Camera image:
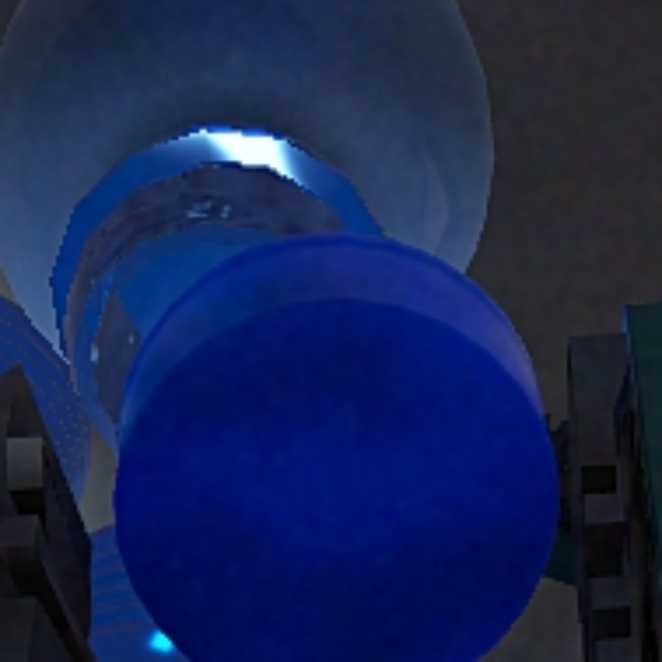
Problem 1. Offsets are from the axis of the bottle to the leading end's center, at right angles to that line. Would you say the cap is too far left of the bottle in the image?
No

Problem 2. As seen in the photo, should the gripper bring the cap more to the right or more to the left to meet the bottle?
It should bring it more to the left.

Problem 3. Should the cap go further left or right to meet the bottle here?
left

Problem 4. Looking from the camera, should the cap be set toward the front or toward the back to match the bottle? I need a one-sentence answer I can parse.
It should be set toward the back.

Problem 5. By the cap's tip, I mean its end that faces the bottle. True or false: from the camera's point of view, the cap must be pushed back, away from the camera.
True

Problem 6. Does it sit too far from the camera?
No.
